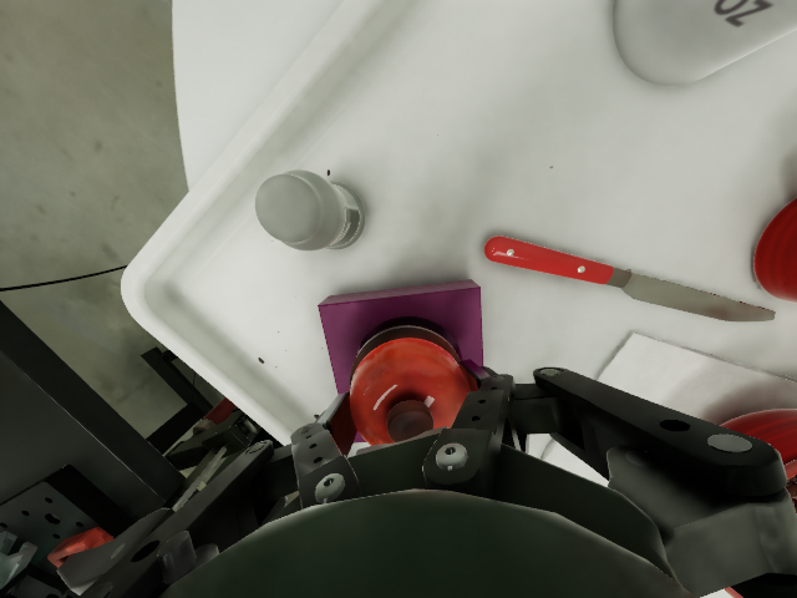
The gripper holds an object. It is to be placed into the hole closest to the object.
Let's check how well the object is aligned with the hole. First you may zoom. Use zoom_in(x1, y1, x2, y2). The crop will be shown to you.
zoom_in(320, 280, 540, 500)
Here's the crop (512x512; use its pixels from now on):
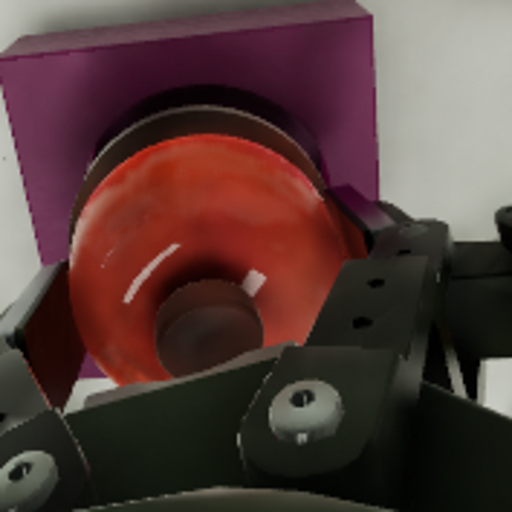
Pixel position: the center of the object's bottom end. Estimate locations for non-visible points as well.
(202, 233)
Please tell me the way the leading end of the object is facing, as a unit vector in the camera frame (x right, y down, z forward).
[-0.01, -0.12, 0.99]
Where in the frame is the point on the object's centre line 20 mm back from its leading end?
(205, 270)
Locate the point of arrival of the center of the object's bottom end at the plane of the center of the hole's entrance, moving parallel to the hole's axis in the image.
(202, 201)
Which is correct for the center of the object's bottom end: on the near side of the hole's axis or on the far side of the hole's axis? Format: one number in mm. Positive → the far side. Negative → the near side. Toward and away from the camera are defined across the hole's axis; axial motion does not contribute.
0.2
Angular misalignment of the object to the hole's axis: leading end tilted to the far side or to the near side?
Far side
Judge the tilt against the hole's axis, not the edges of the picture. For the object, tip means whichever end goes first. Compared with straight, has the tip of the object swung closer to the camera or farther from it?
farther
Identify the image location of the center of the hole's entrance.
(206, 201)
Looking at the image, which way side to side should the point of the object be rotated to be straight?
Right
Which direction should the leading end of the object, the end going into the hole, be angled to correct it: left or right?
right
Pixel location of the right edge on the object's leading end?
(331, 233)
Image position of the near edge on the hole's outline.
(207, 84)
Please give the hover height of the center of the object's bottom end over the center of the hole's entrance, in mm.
15.9
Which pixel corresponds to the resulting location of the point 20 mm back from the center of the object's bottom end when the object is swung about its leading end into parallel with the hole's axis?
(201, 282)
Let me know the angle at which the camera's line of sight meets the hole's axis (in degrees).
31
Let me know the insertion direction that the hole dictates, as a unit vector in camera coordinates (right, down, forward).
[0.05, -0.28, 0.96]
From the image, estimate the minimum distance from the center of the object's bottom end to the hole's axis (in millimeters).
1.0
